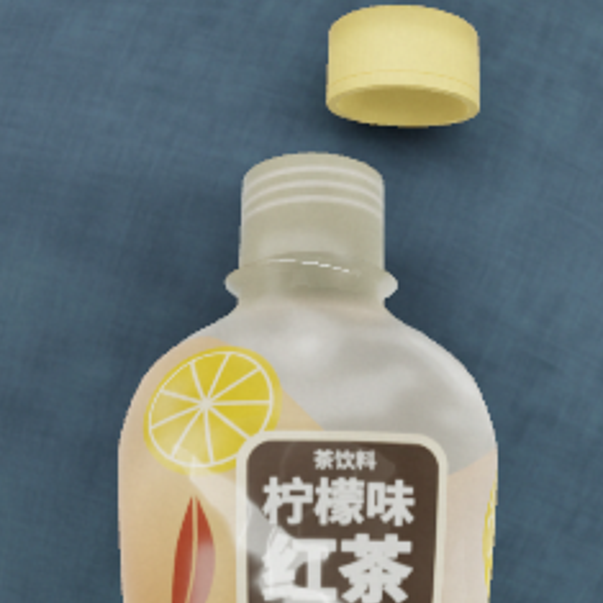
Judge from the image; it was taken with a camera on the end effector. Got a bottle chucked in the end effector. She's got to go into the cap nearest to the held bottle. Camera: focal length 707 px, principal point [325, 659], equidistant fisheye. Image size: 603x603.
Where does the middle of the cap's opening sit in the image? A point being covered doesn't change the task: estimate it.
[403, 107]
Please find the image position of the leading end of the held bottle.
[313, 185]
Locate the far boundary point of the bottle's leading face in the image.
[316, 212]
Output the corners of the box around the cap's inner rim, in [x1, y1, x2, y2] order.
[338, 87, 469, 124]
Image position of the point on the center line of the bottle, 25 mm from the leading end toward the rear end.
[310, 306]
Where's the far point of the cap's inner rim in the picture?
[399, 124]
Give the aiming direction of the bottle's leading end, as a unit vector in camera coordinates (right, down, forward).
[0.01, -0.98, -0.20]
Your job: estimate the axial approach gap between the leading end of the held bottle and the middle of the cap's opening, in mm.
21 mm
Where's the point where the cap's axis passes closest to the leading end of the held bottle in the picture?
[401, 199]
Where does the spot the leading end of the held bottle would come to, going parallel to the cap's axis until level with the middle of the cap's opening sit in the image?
[314, 85]
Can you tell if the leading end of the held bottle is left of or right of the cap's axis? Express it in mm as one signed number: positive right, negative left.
-17
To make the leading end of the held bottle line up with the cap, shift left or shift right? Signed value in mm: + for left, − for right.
-17
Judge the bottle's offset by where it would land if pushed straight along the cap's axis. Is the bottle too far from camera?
No
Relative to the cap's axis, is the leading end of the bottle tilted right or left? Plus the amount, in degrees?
Left, 1 degree
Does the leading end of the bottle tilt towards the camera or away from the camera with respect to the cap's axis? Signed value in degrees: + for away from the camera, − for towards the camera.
+16
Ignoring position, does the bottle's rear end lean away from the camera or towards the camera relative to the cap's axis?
Towards
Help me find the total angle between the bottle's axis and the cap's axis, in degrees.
16 degrees
